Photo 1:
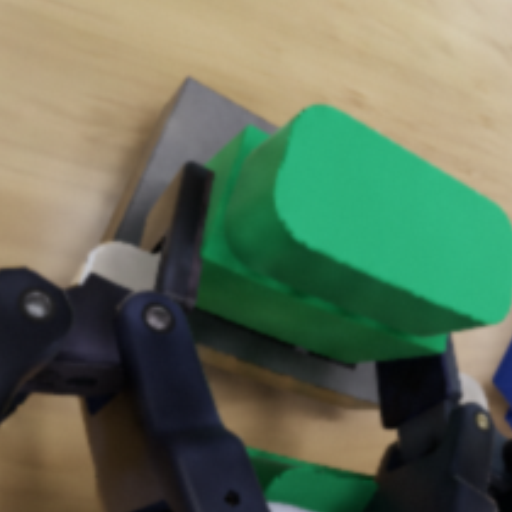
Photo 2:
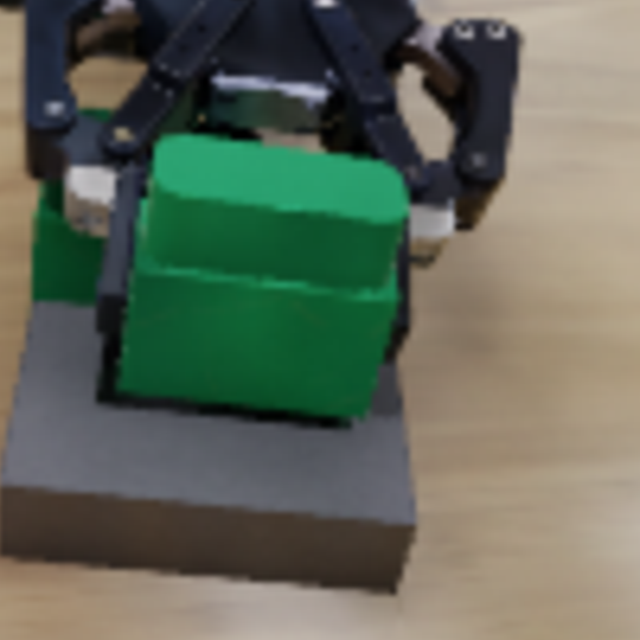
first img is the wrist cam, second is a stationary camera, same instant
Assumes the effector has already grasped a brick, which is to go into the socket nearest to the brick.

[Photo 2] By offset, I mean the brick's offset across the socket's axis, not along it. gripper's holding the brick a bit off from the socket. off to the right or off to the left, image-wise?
to the right

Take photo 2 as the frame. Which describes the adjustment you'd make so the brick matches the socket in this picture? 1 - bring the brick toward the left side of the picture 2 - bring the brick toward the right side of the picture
1

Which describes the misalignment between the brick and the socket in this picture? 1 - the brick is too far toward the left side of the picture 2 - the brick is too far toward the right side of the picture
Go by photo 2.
2
